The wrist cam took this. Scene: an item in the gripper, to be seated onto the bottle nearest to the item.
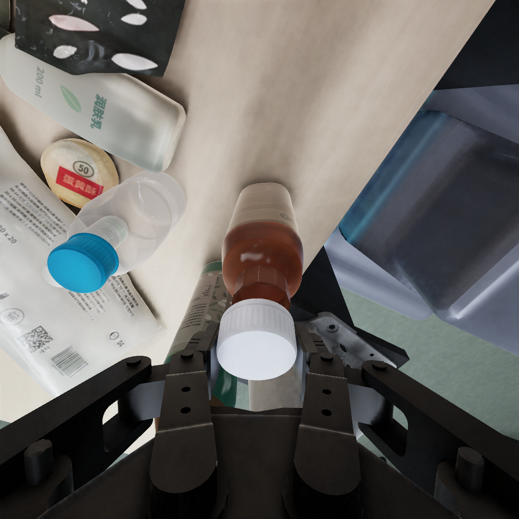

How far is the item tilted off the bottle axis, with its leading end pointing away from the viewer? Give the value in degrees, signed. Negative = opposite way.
-4

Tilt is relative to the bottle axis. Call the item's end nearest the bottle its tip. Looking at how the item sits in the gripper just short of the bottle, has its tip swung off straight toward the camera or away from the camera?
Its tip has swung 4° toward the camera.

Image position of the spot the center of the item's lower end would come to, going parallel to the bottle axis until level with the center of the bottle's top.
[257, 311]

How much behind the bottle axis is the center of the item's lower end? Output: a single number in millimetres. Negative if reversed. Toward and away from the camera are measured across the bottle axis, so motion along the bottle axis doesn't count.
3.9

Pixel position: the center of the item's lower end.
[257, 324]

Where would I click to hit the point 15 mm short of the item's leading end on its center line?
[256, 347]

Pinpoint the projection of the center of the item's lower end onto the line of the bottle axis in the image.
[260, 318]

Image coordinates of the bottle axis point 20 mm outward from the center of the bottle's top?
[259, 331]

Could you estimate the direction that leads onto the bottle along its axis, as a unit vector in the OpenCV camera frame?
[0.03, -0.50, 0.87]

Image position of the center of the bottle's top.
[260, 306]

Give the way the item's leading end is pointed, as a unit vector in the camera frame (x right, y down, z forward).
[0.01, -0.56, 0.83]

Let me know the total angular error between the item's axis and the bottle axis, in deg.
5
